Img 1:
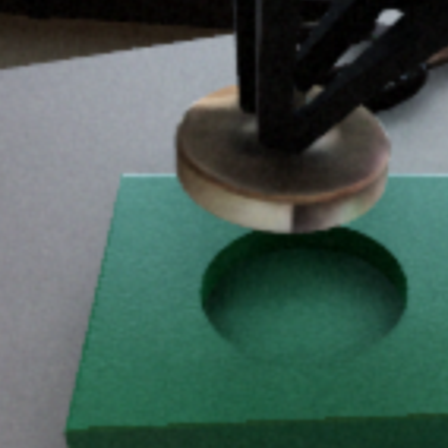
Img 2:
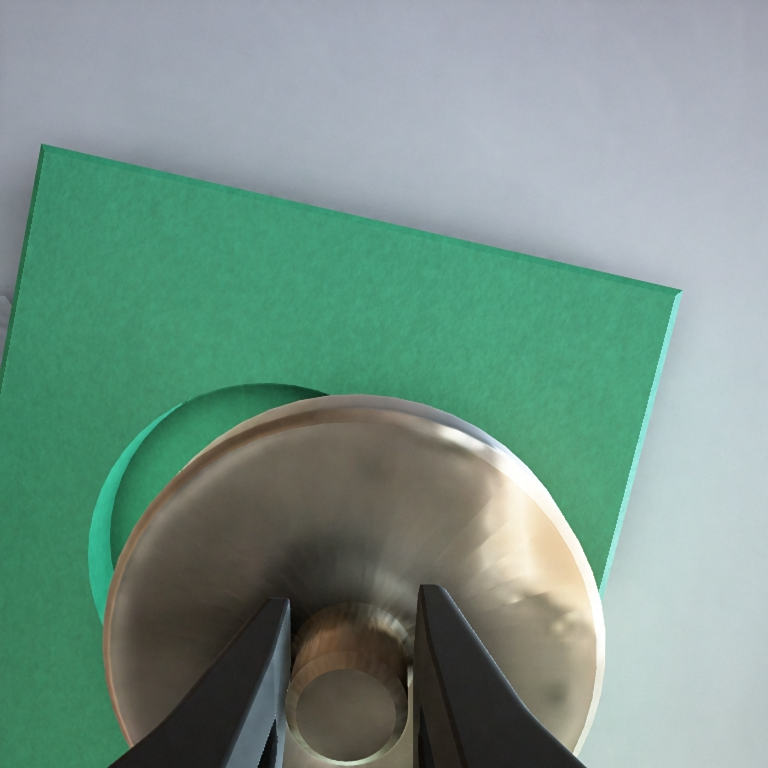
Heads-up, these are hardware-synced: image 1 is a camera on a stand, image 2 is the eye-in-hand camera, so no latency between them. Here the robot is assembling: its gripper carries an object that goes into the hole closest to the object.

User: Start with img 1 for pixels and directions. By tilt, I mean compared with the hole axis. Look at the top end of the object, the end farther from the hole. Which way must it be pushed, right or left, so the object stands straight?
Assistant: Left
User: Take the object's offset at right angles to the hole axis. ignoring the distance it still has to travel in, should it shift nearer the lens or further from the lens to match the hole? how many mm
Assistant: nearer the lens, 17.7 mm
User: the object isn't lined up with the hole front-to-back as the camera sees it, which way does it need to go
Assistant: forward, toward the camera
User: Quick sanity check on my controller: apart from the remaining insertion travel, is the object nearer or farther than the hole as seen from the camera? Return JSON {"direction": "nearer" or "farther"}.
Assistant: {"direction": "farther"}
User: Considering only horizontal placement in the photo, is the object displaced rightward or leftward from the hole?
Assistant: It's displaced leftward.
